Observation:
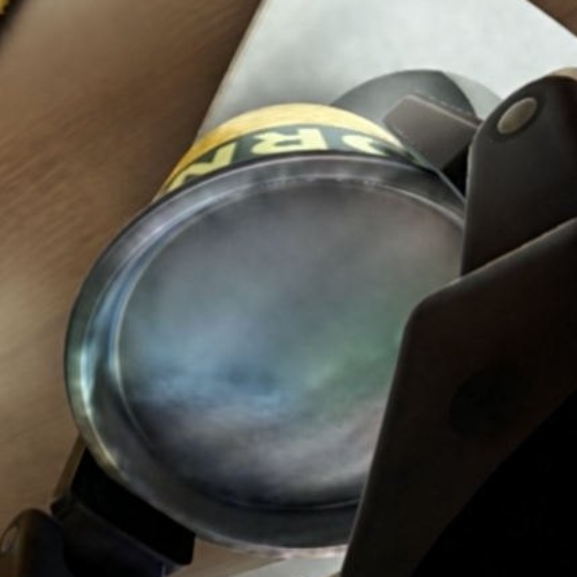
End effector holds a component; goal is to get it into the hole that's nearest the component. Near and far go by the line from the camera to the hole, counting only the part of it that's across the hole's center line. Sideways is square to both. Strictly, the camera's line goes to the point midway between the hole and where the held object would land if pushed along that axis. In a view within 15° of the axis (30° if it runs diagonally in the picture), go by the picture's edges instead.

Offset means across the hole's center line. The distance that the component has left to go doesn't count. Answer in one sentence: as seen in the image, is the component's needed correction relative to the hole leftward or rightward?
Its needed correction is rightward.

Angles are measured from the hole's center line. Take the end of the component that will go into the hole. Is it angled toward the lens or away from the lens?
Away from the lens

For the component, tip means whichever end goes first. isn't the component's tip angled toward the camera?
no
